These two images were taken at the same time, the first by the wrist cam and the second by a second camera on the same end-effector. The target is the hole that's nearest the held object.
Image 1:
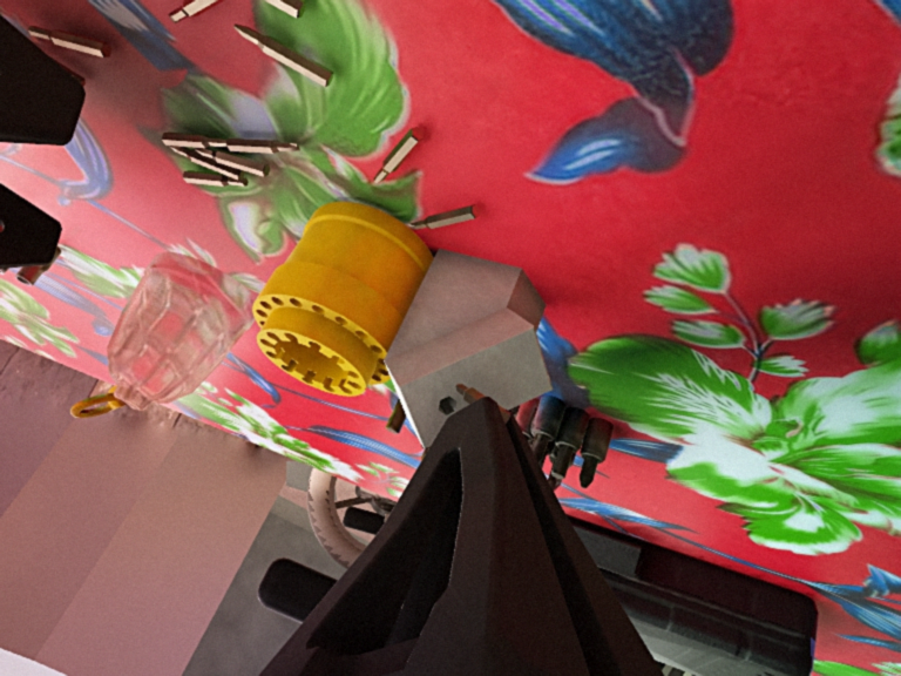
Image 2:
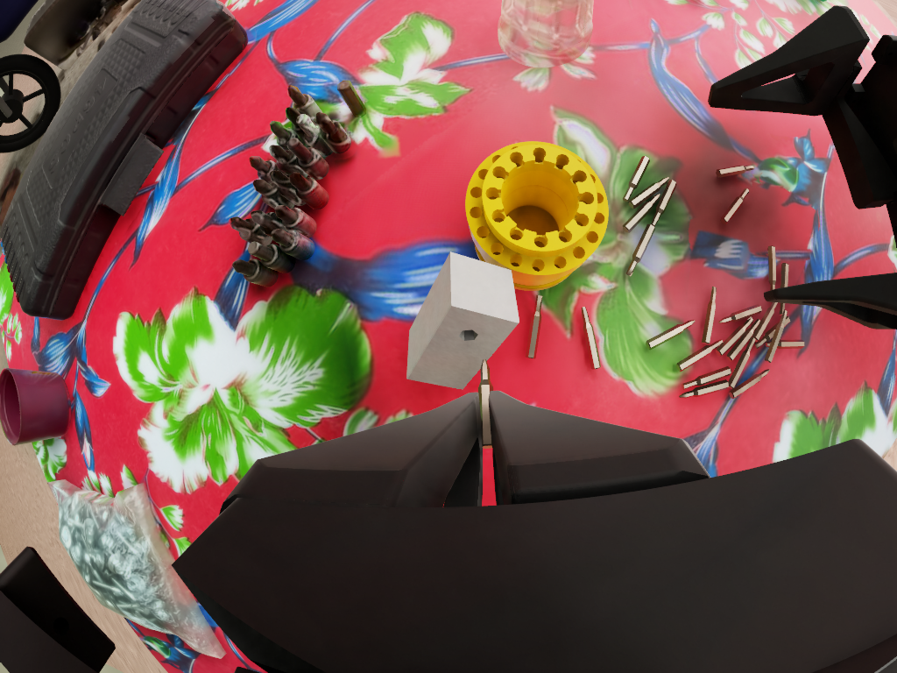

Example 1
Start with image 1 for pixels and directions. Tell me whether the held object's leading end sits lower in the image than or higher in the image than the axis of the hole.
higher
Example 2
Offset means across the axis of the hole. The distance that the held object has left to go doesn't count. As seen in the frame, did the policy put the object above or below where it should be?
Above
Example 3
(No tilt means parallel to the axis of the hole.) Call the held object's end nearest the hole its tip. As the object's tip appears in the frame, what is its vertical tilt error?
Tip tilted down
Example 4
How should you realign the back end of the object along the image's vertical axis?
Tilt it down
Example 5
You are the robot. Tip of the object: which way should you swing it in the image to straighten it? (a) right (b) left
a
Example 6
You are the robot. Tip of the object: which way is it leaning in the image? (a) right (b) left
b
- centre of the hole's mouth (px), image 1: [447, 405]
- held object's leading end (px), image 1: [457, 385]
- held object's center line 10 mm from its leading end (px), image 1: [472, 396]
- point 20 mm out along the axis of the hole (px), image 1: [469, 437]
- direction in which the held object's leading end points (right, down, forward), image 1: [-0.39, -0.21, 0.90]
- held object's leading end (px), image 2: [484, 359]
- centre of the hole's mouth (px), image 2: [468, 335]
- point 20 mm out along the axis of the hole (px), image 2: [471, 394]
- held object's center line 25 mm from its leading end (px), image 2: [487, 440]
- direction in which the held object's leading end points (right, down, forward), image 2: [0.00, -0.87, 0.49]
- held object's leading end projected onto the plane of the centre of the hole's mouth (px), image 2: [483, 347]
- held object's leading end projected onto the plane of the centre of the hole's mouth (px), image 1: [452, 379]
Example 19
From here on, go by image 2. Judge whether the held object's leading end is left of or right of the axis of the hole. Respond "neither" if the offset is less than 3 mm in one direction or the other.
right
